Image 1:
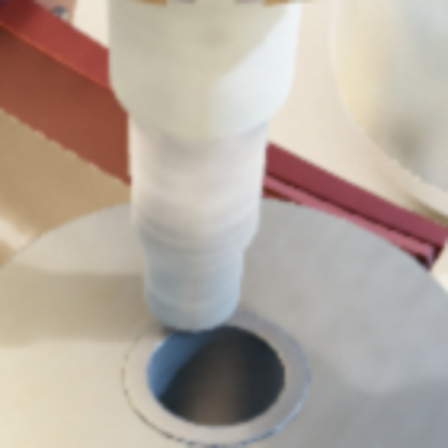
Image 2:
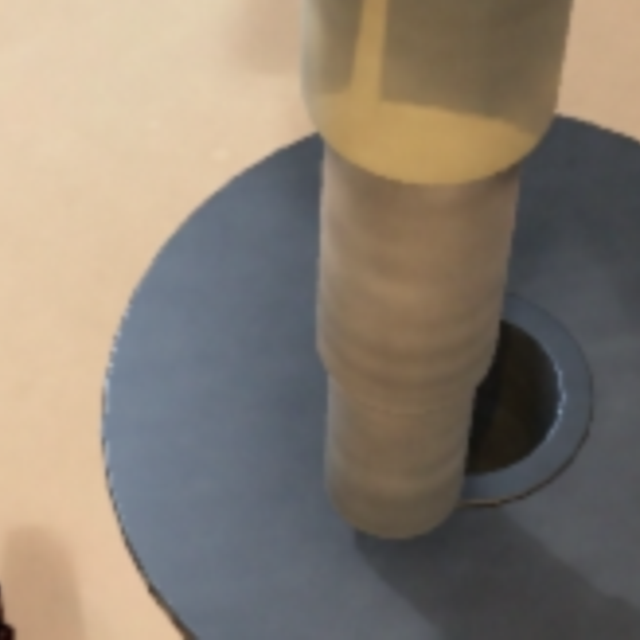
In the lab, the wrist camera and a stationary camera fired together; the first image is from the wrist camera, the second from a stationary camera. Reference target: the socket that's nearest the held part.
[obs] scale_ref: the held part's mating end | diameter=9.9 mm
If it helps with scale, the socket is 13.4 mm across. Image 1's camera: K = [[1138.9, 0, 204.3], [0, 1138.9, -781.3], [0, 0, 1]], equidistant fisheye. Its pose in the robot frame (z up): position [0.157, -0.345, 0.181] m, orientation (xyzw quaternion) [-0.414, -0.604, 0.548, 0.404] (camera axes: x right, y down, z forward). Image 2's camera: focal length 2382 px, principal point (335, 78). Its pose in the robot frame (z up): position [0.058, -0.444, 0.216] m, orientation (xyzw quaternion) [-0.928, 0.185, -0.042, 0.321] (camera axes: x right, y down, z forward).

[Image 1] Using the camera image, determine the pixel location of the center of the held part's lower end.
(191, 298)
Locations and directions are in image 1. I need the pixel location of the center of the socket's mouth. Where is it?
(216, 374)
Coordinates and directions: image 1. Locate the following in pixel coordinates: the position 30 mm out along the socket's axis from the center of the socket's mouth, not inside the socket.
(230, 231)
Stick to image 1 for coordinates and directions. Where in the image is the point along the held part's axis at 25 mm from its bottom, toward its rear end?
(196, 189)
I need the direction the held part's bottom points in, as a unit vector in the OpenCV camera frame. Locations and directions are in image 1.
[-0.02, 0.99, 0.15]
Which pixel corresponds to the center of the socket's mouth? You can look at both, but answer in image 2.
(467, 392)
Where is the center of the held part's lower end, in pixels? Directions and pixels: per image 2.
(392, 484)
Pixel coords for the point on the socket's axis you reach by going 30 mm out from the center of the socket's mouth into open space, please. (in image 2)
(469, 158)
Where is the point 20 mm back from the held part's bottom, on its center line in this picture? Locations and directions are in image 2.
(406, 327)
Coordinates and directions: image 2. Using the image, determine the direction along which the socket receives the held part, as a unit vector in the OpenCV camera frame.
[0.04, 0.61, 0.79]
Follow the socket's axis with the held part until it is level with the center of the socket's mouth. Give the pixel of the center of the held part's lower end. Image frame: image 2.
(393, 494)
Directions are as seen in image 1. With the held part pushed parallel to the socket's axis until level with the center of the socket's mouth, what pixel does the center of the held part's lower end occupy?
(191, 304)
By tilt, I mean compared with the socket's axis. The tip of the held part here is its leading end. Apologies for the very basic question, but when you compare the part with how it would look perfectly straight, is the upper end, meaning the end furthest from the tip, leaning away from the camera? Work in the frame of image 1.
No
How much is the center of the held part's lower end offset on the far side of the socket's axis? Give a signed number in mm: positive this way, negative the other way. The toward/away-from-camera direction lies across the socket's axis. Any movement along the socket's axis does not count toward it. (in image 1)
9.7
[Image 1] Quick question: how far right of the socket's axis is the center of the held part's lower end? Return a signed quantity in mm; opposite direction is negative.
-3.2
